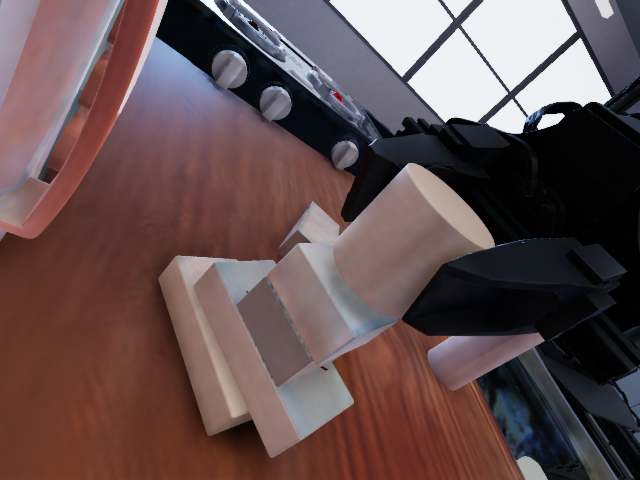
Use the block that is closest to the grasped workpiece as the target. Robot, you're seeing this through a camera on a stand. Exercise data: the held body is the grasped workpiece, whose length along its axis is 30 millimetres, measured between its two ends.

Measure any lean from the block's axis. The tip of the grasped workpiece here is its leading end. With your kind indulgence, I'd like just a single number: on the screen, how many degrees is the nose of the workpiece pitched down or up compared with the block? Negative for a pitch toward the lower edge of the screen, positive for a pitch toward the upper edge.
-3°
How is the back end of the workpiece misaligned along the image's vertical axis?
Tilted up
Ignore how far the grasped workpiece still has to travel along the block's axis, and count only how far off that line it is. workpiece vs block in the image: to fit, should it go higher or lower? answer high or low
high
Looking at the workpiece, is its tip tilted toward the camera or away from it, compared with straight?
away
